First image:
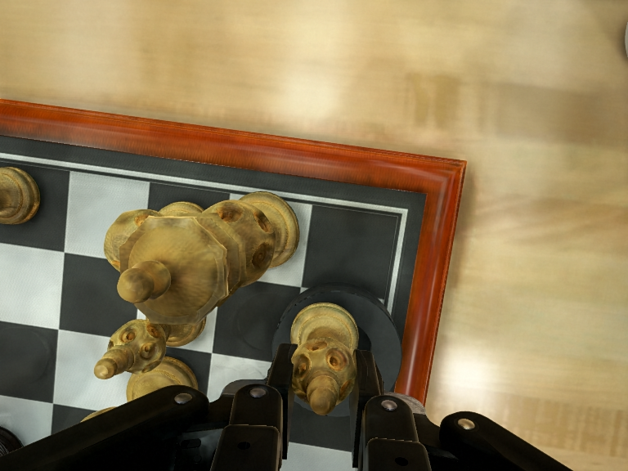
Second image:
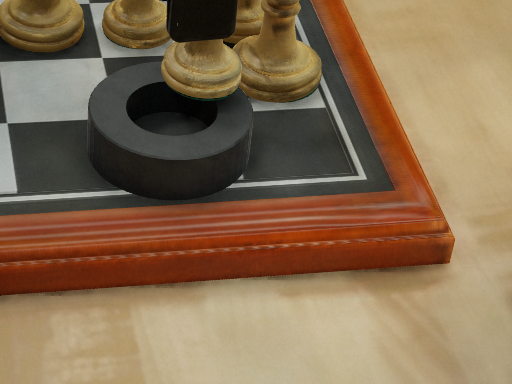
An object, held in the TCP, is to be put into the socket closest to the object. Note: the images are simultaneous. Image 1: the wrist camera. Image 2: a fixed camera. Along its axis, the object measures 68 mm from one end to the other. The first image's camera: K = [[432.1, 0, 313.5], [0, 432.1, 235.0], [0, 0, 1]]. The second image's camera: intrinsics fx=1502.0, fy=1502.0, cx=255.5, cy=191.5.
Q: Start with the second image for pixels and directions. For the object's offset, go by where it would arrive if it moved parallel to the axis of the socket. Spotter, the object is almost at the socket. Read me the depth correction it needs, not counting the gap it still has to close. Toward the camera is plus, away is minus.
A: +9 mm
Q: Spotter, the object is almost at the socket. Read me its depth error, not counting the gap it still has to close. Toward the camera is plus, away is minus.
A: -9 mm
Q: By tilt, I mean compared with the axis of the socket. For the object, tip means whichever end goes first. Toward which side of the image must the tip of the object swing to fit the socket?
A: Right
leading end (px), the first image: x=324, y=334
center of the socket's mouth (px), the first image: x=336, y=355
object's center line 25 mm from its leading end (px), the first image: x=323, y=354
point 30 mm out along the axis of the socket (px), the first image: x=336, y=385
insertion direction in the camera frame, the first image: [0.05, -0.10, 0.99]
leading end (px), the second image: x=200, y=76
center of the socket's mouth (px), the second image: x=171, y=107
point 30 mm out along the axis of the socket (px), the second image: x=176, y=36
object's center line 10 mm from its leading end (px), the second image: x=204, y=53
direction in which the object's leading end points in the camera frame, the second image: [-0.15, 0.77, 0.62]
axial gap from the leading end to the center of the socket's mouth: 8 mm
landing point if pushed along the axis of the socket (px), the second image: x=199, y=95
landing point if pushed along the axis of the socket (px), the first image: x=324, y=328
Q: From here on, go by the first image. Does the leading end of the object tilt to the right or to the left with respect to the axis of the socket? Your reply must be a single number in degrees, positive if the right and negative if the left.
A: -1
